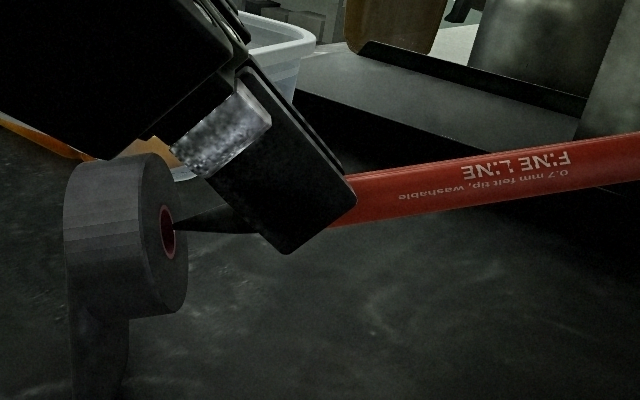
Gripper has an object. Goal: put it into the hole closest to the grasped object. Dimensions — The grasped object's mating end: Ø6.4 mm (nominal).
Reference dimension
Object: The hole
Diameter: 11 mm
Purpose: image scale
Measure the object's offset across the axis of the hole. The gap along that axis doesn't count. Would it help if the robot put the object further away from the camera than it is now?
Yes

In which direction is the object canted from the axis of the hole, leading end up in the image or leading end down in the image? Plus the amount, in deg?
1° down

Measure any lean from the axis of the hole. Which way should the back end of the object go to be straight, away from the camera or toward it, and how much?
Toward the camera, 3 degrees.
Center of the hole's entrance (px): (167, 231)
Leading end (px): (171, 227)
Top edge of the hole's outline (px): (164, 209)
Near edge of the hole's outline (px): (161, 232)
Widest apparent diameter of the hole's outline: 45 px
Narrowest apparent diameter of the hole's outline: 12 px
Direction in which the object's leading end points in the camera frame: [-0.99, 0.15, -0.07]
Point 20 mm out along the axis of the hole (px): (249, 219)
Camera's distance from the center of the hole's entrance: 13.7 cm
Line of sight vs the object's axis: 79°
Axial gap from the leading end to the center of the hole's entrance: 2.0 mm
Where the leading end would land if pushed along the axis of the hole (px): (163, 228)
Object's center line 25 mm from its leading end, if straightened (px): (277, 211)
